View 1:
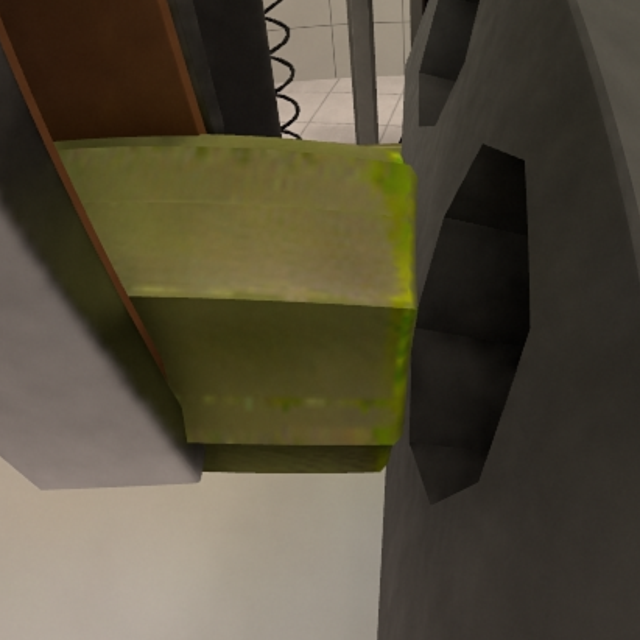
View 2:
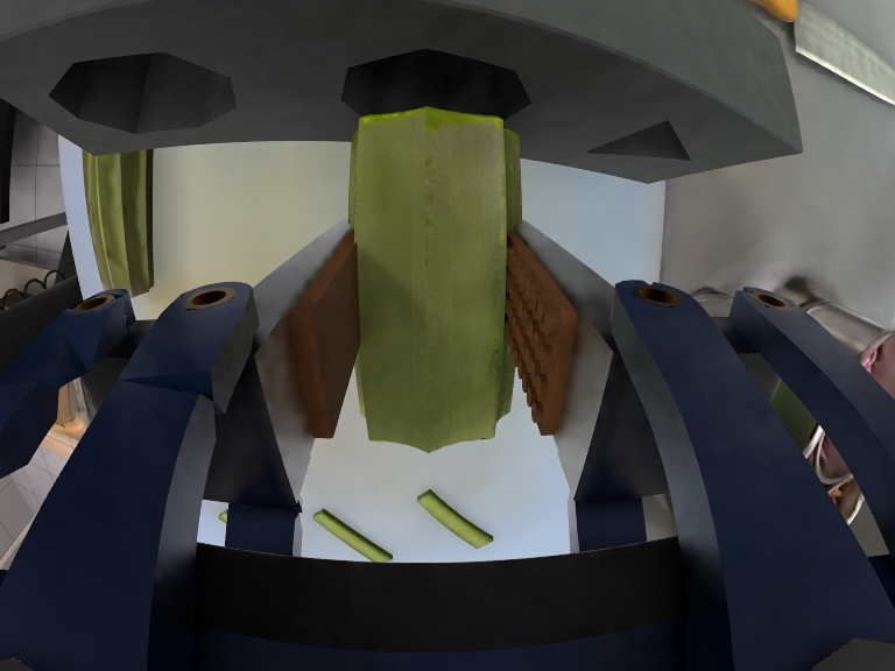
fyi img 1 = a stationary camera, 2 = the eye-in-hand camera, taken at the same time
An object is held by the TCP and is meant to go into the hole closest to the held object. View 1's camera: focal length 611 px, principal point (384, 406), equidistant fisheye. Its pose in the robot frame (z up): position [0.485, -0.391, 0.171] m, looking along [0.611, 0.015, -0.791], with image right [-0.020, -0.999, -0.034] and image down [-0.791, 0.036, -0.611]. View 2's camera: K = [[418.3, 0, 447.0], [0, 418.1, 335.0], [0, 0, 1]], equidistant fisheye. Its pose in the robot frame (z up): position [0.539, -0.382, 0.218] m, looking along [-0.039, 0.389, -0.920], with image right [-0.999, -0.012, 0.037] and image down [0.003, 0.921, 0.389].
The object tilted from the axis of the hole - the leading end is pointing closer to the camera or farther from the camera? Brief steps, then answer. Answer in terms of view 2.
Leading end at (431, 128)
50 mm back along its center line: (431, 340)
If it were straight, that would be at (430, 346)
The difference has a component of 4.1 px farther from the camera
At about 0.62 px/mm, that's 4.1 / 0.62 = 6.6 mm
Its rear end leans asin(6.6 / 50) = 8° that way, so its leading end points closer to the camera
Answer: Closer
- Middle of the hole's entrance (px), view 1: (456, 320)
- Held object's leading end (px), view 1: (396, 309)
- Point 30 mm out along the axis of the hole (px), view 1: (214, 281)
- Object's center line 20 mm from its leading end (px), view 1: (233, 300)
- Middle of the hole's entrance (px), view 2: (431, 98)
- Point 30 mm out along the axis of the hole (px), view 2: (430, 222)
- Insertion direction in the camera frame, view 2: [0.00, -0.99, -0.12]
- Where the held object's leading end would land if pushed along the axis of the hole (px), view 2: (431, 98)
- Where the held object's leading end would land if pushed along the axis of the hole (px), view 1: (456, 319)
